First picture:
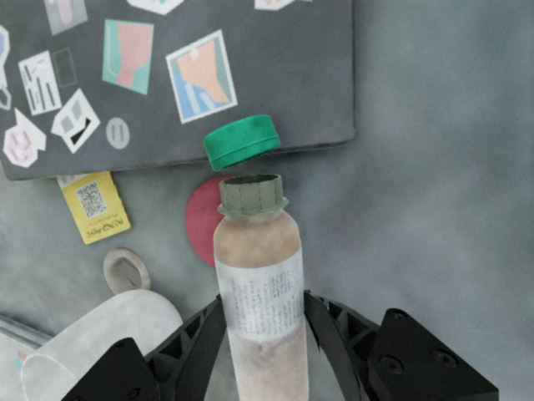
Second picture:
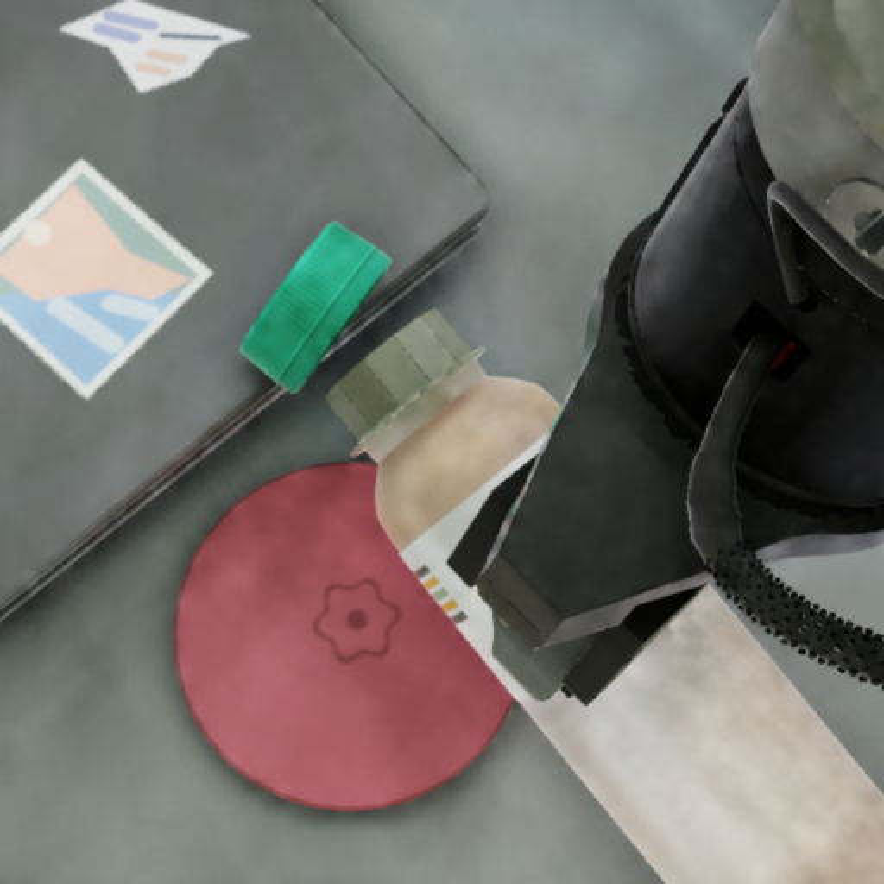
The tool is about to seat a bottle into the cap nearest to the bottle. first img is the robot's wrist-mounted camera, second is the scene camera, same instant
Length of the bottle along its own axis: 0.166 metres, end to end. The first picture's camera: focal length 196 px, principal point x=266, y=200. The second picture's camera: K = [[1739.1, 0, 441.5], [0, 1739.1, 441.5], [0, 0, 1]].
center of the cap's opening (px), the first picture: x=247, y=159
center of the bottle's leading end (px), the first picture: x=250, y=178
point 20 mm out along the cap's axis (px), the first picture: x=260, y=191
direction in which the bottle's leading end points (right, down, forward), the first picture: [-0.09, -0.96, -0.26]
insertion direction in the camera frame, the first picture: [-0.35, -0.92, -0.20]
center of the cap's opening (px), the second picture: x=343, y=327
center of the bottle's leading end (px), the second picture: x=379, y=354
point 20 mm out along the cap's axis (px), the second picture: x=410, y=376
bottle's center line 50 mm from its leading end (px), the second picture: x=512, y=515
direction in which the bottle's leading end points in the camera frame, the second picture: [-0.63, -0.77, 0.03]
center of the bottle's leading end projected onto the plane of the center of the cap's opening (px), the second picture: x=343, y=327
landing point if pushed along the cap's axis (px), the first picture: x=243, y=160
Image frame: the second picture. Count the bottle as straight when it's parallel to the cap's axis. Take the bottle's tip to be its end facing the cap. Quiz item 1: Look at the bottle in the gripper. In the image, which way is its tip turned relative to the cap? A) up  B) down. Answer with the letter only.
A
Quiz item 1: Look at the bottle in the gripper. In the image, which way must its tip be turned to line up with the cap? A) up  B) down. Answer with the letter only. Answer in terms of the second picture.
B
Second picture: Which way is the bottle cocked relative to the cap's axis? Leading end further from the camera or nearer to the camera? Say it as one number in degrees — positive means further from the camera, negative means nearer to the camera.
5.6
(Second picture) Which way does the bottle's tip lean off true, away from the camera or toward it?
Away
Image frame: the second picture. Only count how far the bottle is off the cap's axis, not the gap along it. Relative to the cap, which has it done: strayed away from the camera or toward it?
toward
